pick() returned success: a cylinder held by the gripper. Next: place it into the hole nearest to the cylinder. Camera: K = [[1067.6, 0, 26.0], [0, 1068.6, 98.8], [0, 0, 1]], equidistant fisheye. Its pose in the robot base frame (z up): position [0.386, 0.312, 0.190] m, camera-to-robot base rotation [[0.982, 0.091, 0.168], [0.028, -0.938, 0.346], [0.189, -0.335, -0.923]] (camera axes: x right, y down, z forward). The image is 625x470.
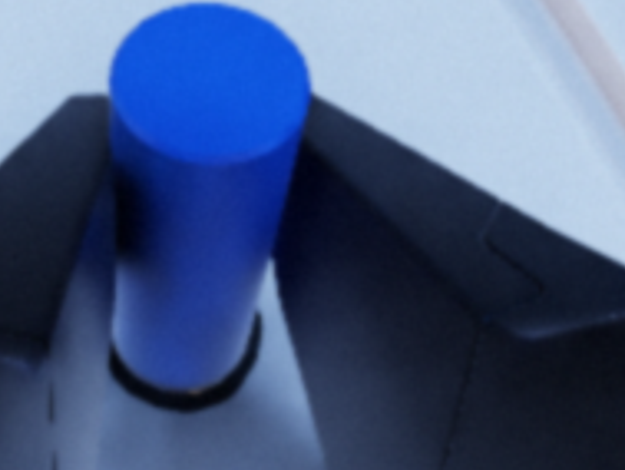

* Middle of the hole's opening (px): (182, 327)
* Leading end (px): (180, 330)
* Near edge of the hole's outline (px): (121, 351)
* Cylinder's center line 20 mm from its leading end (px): (189, 251)
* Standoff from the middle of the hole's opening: 7.1 mm
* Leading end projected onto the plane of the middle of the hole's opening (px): (162, 337)
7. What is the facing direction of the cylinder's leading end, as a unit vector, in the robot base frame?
[0.26, -0.27, -0.93]
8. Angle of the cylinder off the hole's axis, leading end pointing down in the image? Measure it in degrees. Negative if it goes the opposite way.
21
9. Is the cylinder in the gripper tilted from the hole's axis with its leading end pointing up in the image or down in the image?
Down
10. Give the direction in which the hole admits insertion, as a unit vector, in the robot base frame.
[0.00, 0.00, -1.00]
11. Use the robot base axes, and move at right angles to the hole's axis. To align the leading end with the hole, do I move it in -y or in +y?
+y
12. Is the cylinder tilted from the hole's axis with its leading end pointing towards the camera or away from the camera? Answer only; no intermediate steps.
Away
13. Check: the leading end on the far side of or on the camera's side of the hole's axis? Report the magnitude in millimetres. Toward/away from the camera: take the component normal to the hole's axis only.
3.0 mm to the camera's side
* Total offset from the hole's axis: 3.0 mm
